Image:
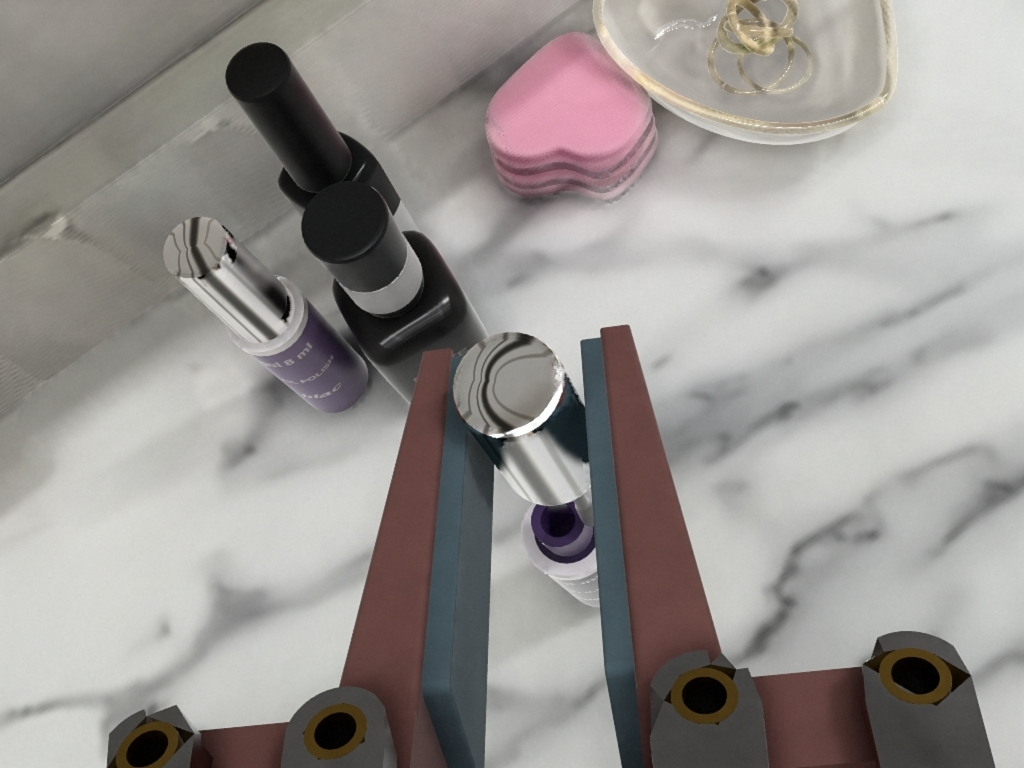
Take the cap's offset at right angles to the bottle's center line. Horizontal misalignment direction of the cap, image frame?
right
